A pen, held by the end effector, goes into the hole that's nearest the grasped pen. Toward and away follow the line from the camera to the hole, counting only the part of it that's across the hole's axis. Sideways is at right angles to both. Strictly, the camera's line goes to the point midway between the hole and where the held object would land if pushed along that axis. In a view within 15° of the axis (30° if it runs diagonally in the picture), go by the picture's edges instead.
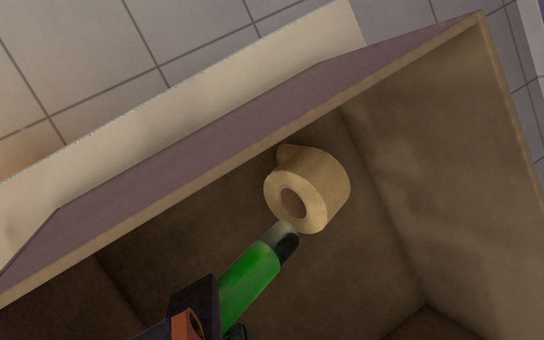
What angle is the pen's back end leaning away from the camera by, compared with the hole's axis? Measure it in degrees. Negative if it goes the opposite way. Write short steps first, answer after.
If it were straight, the pen would be seen about 55° from end-on
It's seen about 56° from end-on
Its back end leans 56 - 55 = 1° away from the camera, so its leading end points toward the camera
=> +1
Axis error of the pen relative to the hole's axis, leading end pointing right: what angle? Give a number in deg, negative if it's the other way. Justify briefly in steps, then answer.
Leading end at [290, 232]
50 mm back along its center line: [229, 296]
If it were straight, that would be at [230, 297]
The difference has a component of 1.8 px left
At about 2.15 px/mm, that's 1.8 / 2.15 = 0.8 mm
Its back end leans asin(0.8 / 50) = 1° that way, so its leading end points right
=> +1
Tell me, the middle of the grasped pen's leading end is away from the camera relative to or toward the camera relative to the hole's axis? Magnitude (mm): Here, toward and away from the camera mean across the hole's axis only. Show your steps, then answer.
Leading end at [290, 232], hole at [293, 203]
Gap along the axis ≈ 13.9 mm
Pushed straight in, it lands at [303, 217]
Its miss has a component of 3.4 px away from the camera
Scale that way ≈ 1.08 px/mm
Offset = 3.4 / 1.08 = 3.1 mm
=> Away, 3.1 mm
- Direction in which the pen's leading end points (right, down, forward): [0.60, -0.50, 0.62]
